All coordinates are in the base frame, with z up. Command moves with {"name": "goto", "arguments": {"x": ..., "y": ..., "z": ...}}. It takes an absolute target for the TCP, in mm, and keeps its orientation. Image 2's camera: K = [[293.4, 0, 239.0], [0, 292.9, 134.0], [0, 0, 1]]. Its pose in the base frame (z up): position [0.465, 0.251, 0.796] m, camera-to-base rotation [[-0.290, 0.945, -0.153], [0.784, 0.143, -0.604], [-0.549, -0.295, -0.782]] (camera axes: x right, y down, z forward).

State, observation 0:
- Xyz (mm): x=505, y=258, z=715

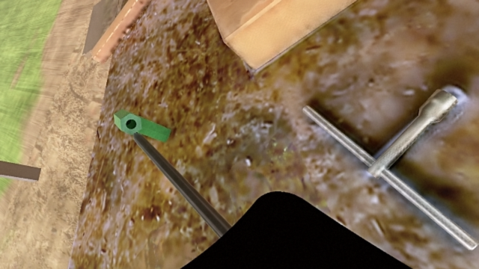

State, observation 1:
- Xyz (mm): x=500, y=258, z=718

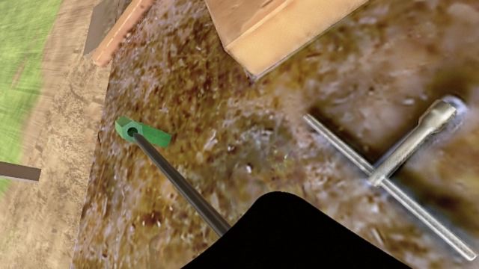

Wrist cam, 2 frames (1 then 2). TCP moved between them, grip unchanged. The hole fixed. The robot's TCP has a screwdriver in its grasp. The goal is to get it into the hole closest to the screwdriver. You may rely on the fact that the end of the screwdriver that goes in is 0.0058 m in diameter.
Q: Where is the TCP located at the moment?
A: x=500, y=258, z=718

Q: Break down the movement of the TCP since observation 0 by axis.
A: x=-5, y=0, z=3

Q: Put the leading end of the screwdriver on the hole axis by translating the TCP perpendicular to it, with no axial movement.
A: {"name": "goto", "arguments": {"x": 500, "y": 258, "z": 718}}
